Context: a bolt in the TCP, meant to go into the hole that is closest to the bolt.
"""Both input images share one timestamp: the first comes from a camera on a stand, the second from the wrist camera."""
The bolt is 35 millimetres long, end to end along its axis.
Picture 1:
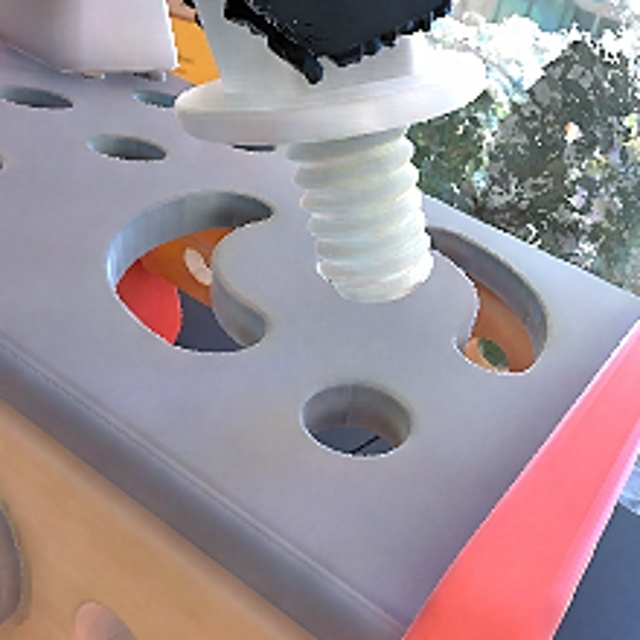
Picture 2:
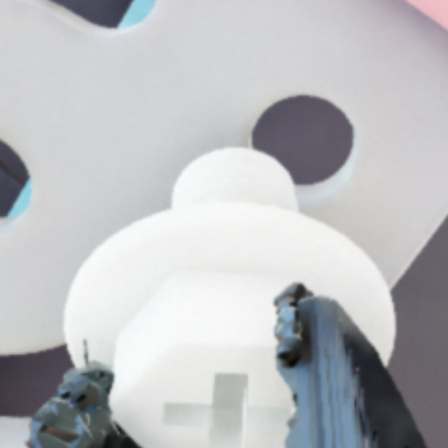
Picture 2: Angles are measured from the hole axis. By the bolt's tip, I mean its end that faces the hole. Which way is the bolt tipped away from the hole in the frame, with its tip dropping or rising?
rising

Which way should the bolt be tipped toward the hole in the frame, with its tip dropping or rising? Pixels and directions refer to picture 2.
dropping

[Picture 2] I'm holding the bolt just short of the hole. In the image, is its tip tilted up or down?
Up

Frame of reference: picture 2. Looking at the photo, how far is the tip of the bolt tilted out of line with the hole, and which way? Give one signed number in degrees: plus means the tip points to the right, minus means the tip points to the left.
-2°

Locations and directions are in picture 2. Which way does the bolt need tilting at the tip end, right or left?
Right

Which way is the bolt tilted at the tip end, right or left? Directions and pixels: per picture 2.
Left

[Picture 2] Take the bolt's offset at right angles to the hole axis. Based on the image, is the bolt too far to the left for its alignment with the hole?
Yes

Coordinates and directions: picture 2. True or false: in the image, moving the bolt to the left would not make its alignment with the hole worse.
False
